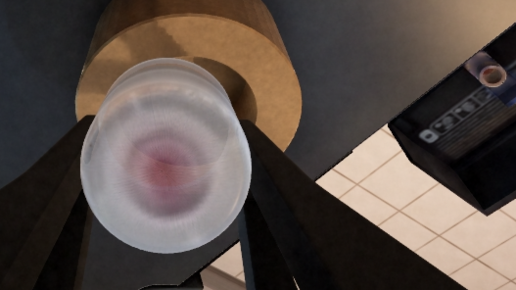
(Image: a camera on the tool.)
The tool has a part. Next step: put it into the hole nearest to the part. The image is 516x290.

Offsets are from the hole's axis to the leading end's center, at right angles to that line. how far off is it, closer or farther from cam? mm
closer, 4.7 mm

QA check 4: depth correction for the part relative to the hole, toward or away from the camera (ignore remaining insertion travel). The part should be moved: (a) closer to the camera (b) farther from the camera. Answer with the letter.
b

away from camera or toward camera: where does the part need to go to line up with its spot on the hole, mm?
away from camera, 4.7 mm

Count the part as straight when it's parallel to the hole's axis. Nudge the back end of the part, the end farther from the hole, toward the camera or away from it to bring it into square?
Away from it

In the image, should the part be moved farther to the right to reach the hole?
Yes

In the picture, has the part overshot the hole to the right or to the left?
It has overshot to the left.
